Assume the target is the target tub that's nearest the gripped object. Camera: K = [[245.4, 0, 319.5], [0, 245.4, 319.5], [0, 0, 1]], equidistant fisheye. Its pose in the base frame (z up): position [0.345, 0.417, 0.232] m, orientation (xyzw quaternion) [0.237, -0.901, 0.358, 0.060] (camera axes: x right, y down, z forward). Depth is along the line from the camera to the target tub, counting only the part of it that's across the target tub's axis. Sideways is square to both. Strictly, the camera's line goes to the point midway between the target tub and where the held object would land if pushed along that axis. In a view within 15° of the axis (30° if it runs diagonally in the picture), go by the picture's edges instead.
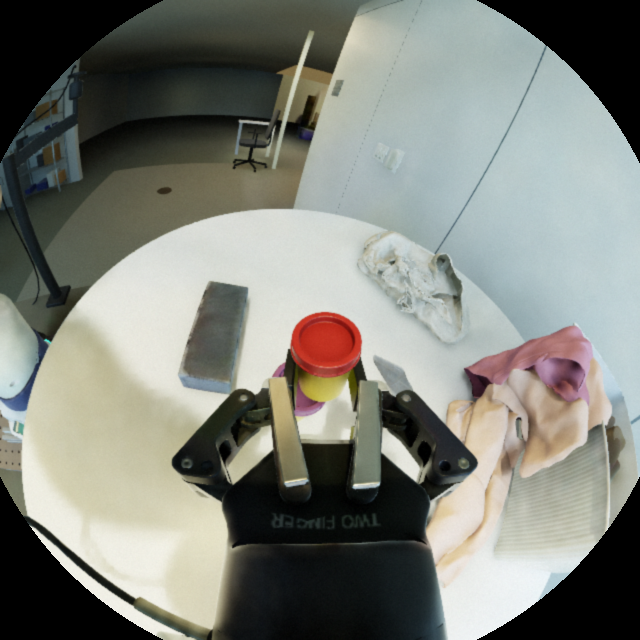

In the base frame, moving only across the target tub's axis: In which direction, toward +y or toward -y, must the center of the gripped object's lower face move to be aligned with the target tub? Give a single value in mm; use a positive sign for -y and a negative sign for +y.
-6.5
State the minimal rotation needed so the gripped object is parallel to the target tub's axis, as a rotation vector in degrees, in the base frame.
[4, -13, 0]
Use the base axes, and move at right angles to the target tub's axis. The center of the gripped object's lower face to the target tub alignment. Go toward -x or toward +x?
+x
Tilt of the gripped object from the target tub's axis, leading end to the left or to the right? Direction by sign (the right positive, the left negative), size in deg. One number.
+13
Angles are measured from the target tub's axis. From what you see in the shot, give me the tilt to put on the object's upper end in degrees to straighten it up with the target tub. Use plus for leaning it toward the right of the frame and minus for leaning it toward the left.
13°
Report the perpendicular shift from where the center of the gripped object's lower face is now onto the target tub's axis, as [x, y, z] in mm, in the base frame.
[12.9, 6.5, 0.0]
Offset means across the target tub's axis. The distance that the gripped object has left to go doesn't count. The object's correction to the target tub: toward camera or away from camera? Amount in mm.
Toward camera, 7.3 mm.
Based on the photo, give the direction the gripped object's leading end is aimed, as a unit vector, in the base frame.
[-0.22, -0.08, -0.97]
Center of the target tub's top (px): [301, 384]
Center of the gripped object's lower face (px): [322, 381]
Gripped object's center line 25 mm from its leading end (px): [323, 364]
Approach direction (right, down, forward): [-0.28, 0.62, 0.74]
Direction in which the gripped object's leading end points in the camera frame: [-0.04, 0.66, 0.75]
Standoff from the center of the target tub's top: 8.3 mm
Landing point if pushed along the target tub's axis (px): [319, 385]
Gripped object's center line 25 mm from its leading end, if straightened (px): [332, 366]
